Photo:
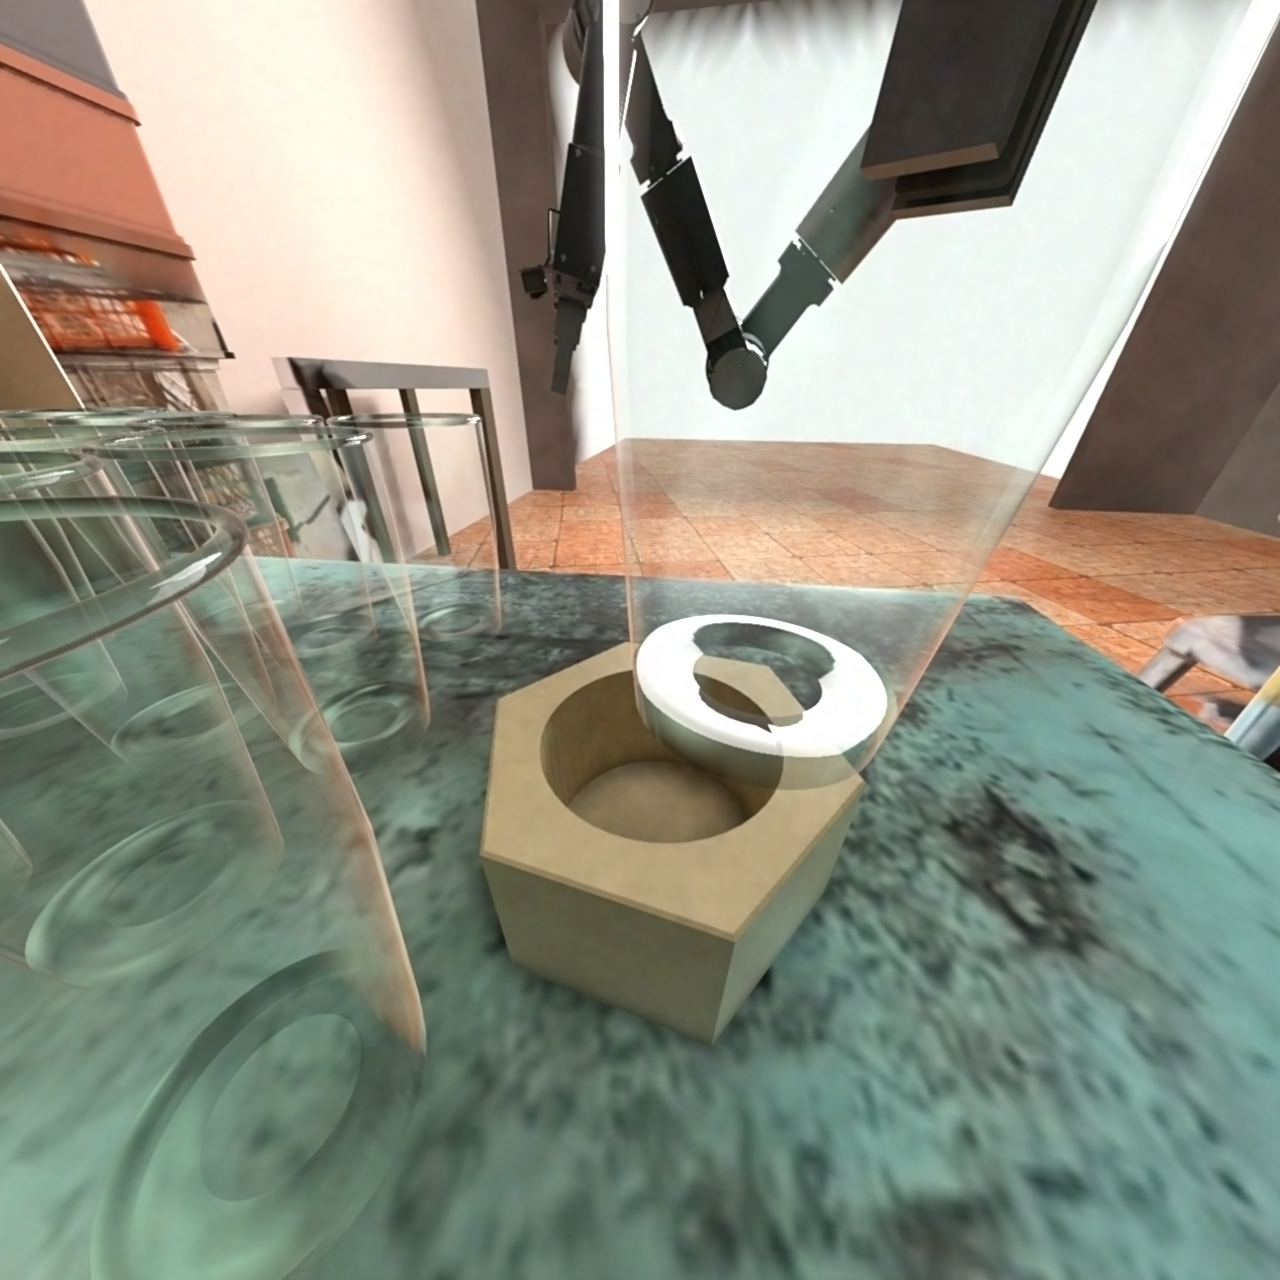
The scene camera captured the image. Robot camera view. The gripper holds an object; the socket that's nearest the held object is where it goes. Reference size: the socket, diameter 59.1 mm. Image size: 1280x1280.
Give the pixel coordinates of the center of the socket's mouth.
(660,735)
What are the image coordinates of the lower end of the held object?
(750,701)
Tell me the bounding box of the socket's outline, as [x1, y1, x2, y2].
[539, 668, 783, 843]
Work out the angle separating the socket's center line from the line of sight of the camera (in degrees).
47°
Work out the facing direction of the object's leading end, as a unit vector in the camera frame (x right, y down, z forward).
[-0.04, 0.88, 0.47]
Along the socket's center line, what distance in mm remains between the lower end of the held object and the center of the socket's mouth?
22 mm
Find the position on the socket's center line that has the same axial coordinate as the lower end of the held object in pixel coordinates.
(663,661)
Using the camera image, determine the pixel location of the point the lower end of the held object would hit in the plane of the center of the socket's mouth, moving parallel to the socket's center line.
(737,779)
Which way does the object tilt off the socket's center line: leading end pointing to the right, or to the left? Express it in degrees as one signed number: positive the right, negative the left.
-2
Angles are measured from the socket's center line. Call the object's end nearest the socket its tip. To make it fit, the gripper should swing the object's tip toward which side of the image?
Right
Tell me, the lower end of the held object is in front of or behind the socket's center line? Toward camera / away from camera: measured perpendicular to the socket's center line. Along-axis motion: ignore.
In front
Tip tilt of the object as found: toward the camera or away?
As found, the tip is tilted 3° toward the camera.
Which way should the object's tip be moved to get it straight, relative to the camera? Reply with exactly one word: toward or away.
away
